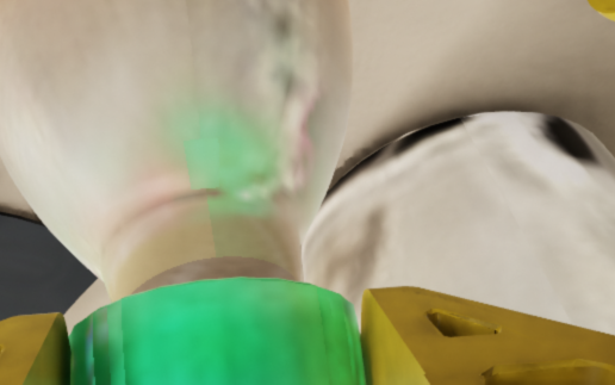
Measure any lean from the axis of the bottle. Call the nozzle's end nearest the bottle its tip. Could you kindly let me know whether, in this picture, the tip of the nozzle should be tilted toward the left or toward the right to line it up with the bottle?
The tip should be tilted toward the left.
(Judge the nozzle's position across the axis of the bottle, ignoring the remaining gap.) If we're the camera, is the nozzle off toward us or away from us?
toward us
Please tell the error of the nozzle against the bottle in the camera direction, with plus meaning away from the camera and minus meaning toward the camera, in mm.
-14.7 mm
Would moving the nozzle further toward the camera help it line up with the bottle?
No
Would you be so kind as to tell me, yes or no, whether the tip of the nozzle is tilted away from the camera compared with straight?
No
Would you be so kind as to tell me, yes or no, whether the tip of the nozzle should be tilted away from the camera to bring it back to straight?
Yes
